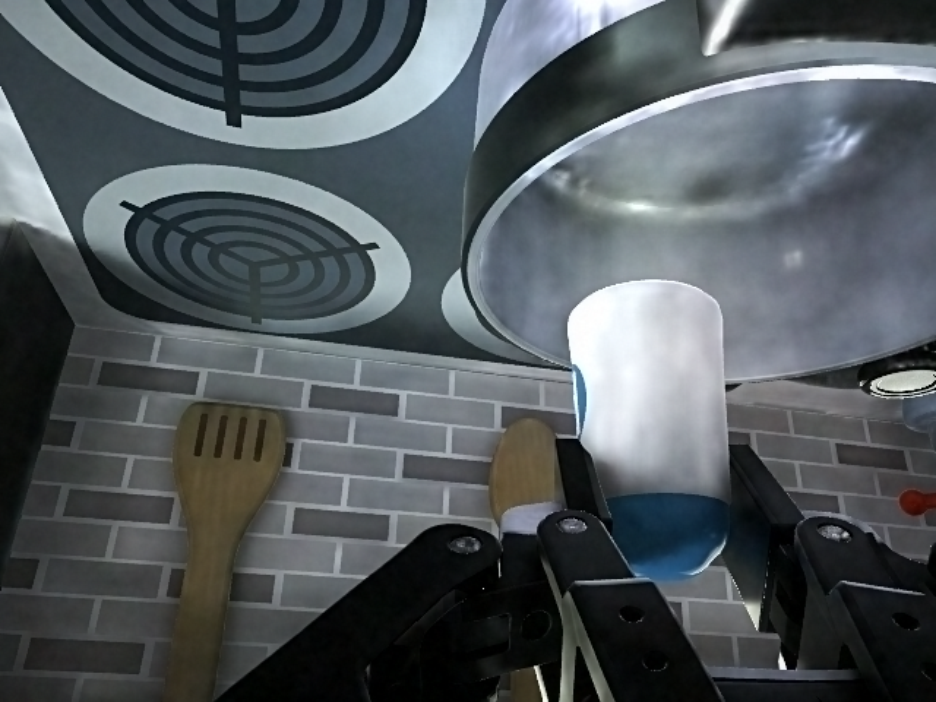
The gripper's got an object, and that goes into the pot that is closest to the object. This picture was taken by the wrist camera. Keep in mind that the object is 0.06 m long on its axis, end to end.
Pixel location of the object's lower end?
(642, 311)
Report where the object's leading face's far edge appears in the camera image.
(649, 341)
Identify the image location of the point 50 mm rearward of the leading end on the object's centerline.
(658, 530)
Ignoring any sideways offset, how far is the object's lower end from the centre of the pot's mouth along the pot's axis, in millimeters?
1.4 mm
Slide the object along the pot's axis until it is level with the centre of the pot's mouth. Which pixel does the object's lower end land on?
(641, 306)
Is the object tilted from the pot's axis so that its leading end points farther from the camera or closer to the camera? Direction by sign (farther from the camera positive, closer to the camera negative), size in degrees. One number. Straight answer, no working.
0
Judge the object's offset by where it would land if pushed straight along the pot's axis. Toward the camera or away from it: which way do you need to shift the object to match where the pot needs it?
Toward
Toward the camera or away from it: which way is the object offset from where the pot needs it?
Away
